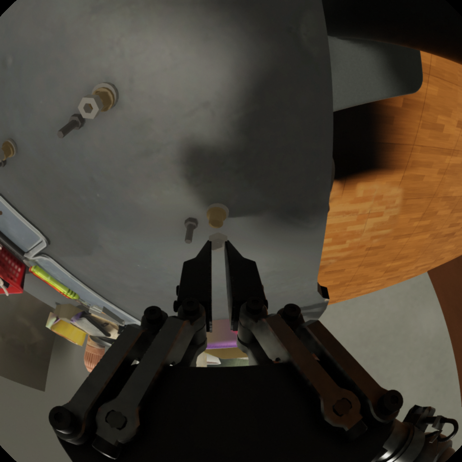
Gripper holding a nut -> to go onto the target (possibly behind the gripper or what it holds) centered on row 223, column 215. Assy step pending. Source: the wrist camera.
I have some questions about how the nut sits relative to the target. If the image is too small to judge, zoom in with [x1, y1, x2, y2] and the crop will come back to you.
[170, 180, 270, 280]
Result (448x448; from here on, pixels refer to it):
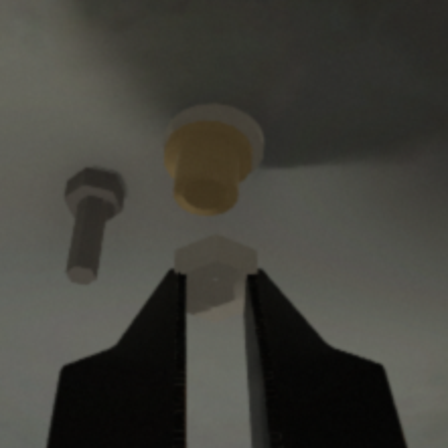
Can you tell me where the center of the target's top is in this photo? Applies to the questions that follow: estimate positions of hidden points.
(205, 194)
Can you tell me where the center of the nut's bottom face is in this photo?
(215, 266)
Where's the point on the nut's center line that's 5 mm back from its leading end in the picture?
(215, 293)
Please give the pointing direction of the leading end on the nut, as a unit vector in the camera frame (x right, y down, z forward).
[-0.06, -0.71, 0.70]
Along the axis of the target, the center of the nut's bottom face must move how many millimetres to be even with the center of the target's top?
15.2 mm
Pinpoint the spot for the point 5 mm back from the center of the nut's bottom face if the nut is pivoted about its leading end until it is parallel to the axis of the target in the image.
(213, 294)
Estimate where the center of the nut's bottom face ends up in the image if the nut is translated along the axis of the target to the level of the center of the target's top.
(219, 187)
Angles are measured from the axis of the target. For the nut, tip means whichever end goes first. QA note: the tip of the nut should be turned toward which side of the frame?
Right
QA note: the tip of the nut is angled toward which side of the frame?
Left
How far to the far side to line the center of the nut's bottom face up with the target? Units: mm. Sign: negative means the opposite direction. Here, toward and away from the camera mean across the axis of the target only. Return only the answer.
1.8
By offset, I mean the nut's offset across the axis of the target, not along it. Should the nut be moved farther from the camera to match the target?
Yes
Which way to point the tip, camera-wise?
Toward the camera.
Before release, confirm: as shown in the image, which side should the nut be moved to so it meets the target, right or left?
Left
